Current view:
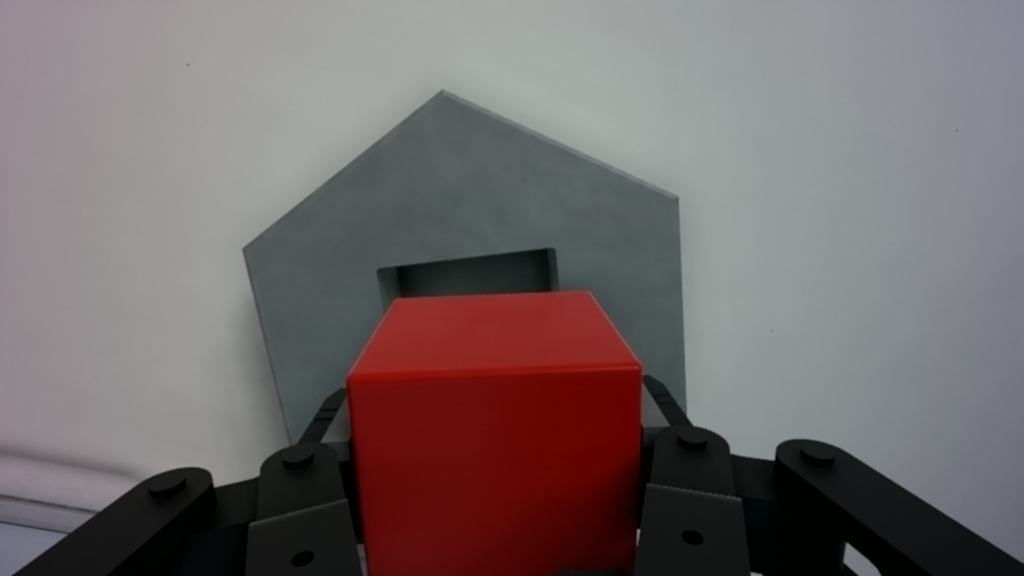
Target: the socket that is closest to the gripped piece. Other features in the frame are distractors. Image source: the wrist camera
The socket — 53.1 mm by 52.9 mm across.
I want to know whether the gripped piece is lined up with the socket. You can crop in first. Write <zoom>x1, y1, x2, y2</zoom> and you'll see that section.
<zoom>280, 160, 690, 570</zoom>
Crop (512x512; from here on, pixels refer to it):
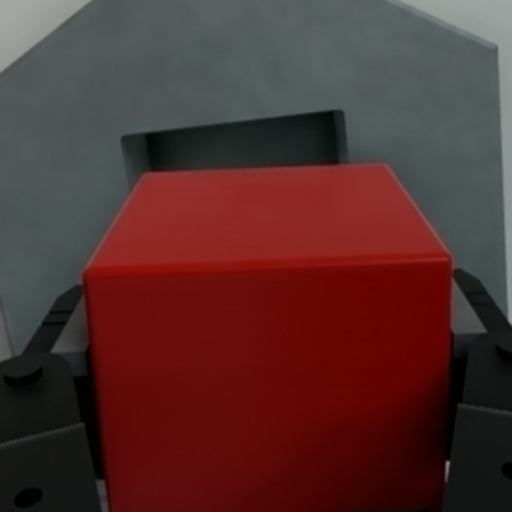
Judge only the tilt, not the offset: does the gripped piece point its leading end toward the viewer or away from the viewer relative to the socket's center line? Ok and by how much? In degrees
0 degrees
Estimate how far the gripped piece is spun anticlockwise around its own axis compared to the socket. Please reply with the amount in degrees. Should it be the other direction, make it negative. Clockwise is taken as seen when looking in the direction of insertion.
-5
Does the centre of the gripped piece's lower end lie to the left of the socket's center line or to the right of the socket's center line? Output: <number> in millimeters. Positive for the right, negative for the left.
5.6
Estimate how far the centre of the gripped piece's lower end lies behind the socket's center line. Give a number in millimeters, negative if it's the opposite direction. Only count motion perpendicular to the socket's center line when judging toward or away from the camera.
3.0
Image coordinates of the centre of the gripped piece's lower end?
[270, 280]
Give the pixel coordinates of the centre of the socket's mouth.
[246, 227]
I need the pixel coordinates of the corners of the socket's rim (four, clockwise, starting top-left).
[119, 135], [344, 108], [363, 312], [156, 337]
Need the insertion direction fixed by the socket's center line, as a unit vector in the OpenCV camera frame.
[-0.04, -0.25, 0.97]
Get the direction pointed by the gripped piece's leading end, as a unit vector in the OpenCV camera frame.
[-0.04, -0.25, 0.97]
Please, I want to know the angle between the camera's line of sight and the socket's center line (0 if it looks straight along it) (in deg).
20 degrees
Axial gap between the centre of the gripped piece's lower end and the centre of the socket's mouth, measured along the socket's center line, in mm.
24.2 mm
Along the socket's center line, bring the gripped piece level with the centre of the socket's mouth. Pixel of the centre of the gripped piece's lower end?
[269, 239]
